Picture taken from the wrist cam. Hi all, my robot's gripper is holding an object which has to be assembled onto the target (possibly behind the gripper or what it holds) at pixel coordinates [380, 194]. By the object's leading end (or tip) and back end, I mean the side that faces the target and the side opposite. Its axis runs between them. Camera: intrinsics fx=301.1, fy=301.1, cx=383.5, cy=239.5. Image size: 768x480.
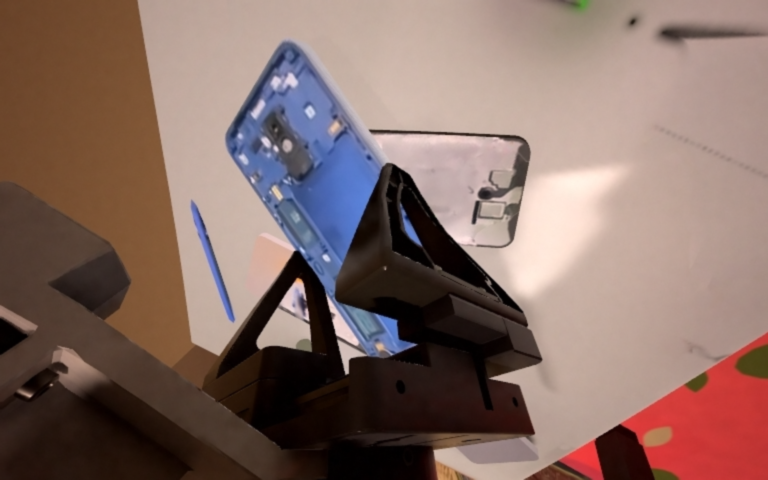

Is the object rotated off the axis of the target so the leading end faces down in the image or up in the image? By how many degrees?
down, 10 degrees

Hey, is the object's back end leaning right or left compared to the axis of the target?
left

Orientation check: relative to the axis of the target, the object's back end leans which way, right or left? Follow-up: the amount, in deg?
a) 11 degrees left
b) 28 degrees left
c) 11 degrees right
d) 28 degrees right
a

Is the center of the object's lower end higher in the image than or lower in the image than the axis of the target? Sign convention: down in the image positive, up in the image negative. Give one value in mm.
-1.4

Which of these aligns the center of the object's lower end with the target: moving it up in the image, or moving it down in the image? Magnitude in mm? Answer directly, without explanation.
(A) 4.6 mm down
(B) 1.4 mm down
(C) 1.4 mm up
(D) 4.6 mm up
B

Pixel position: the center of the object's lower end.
(352,226)

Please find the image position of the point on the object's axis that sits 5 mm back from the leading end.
(347,229)

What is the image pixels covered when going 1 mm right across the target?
1.4

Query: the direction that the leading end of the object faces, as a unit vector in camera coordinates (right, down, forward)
[0.48, -0.29, 0.83]

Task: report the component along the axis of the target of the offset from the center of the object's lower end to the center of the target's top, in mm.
49.4 mm

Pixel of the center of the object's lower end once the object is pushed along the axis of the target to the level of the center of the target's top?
(382,193)

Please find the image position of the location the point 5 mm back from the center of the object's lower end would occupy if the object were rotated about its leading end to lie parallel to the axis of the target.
(349,231)
